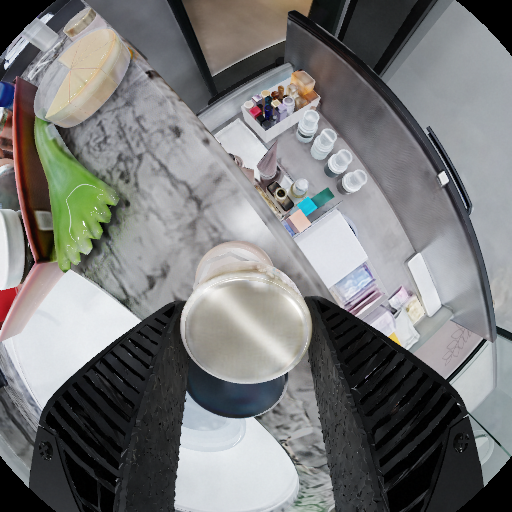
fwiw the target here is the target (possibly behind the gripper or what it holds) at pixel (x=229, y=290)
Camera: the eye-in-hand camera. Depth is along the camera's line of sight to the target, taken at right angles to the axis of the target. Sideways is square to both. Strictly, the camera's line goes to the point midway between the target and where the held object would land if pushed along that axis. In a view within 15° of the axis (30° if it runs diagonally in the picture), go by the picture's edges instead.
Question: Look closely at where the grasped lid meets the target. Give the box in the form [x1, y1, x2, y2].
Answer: [180, 220, 360, 400]
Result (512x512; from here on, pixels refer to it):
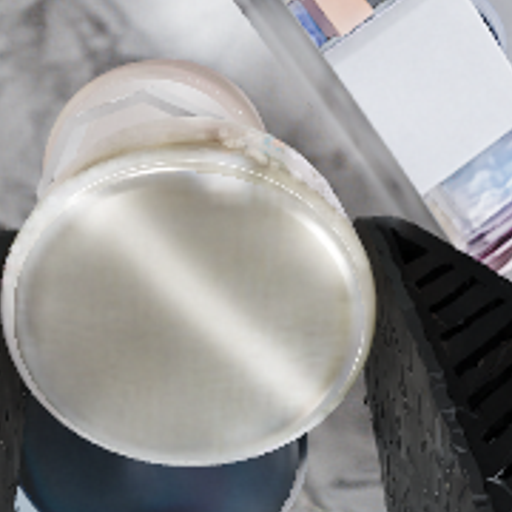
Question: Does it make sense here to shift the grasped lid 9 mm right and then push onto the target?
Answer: No. That move goes the wrong way. Swing the grasped lid's rear end 7° left and 5° toward the camera, pivoting on its leading end. Shift the grasped lid 9 mm left. Then slide it straight on.
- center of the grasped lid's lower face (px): (189, 270)
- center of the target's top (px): (140, 200)
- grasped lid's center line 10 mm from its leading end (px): (187, 319)
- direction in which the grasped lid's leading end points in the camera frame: [-0.02, -0.22, 0.98]
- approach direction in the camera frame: [0.05, -0.09, 0.99]
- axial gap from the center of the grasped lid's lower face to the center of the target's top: 17 mm
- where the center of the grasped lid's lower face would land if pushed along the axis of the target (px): (201, 225)
